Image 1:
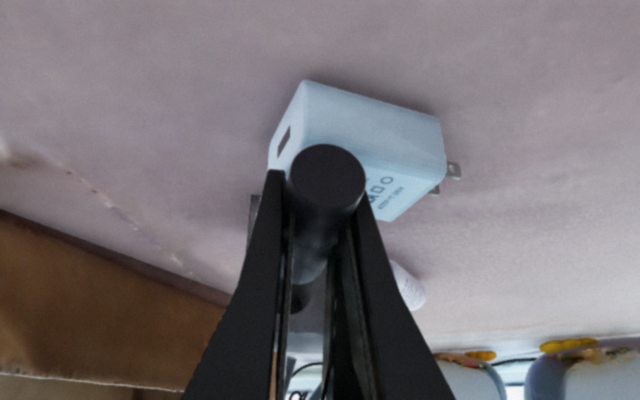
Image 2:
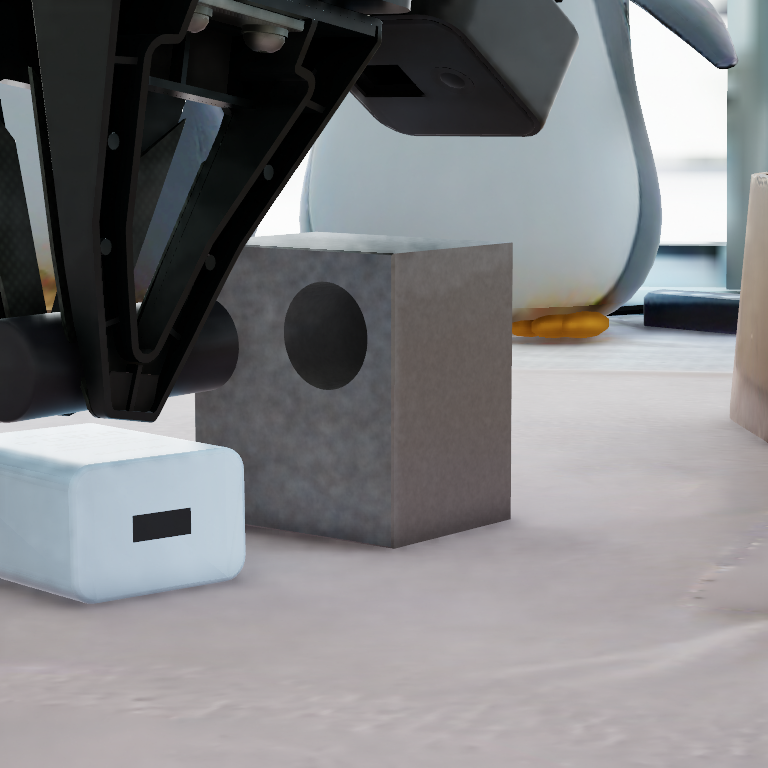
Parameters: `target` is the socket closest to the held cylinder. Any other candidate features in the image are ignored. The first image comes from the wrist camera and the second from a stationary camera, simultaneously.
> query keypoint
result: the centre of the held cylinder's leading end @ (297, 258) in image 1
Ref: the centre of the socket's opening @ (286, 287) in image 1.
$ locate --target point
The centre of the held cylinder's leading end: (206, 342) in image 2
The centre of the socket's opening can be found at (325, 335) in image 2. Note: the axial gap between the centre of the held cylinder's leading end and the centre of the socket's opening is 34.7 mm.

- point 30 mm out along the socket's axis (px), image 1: (296, 259)
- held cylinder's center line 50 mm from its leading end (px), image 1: (328, 175)
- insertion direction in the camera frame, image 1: [-0.18, 0.48, 0.86]
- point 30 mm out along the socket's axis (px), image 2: (222, 349)
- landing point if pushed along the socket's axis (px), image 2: (326, 327)
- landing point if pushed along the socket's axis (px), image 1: (285, 291)
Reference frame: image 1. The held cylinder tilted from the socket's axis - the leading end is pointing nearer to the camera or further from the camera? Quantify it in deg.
nearer, 1 deg
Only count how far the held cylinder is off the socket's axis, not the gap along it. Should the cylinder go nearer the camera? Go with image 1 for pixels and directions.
No
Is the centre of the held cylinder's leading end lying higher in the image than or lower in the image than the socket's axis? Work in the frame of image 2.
higher
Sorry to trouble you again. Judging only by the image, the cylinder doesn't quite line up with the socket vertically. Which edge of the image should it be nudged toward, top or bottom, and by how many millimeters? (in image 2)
Bottom, 2 mm
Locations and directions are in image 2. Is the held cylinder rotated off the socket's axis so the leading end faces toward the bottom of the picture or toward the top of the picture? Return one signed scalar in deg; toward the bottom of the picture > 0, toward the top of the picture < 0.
0
